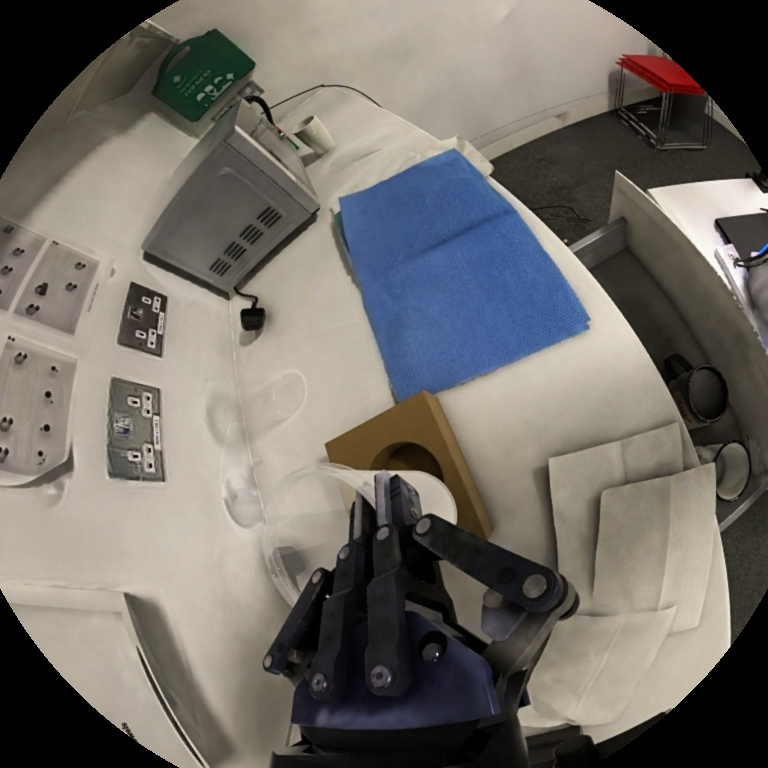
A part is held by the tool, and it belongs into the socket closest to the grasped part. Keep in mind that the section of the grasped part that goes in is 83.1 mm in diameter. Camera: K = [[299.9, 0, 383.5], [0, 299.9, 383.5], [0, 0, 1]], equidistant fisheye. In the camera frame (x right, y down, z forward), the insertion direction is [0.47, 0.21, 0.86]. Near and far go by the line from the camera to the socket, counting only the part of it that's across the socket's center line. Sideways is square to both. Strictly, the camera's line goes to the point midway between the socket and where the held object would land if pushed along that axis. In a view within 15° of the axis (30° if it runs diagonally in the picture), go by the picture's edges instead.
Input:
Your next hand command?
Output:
Move the part 31.6 mm toward the top of the picture and 13.1 mm to the far side. Then push it straight in.
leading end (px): (414, 513)
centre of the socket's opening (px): (403, 482)
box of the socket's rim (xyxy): [367, 441, 443, 523]
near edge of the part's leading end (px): (454, 500)
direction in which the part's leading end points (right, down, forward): [0.47, 0.20, 0.86]
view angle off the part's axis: 25°
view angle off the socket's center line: 25°
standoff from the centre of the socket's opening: 27.9 mm
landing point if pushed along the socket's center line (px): (425, 508)
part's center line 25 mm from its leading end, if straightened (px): (402, 519)
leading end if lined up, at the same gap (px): (391, 485)
